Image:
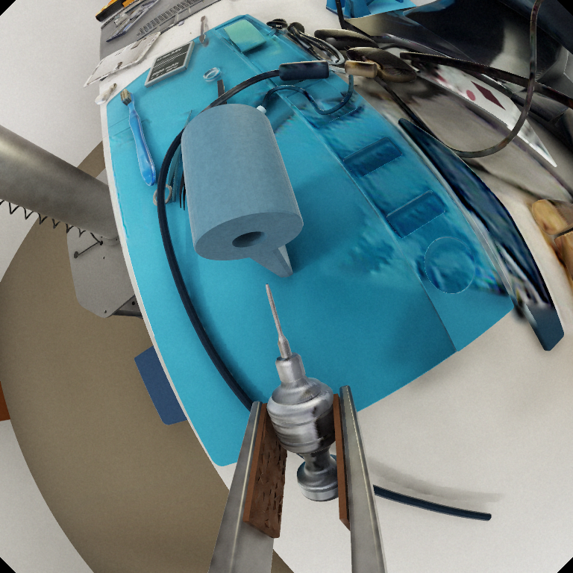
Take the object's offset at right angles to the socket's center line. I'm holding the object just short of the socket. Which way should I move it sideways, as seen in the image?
Left.
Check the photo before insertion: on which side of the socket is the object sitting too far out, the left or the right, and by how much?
The right, 2 mm
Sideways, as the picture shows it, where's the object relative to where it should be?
Too far right
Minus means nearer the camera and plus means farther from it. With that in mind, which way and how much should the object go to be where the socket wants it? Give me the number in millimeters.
-4 mm
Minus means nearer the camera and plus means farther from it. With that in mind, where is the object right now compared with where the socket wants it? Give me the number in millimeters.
+4 mm
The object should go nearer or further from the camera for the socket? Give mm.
Nearer, 4 mm.
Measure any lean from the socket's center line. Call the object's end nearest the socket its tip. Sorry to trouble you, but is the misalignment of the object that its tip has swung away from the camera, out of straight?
No
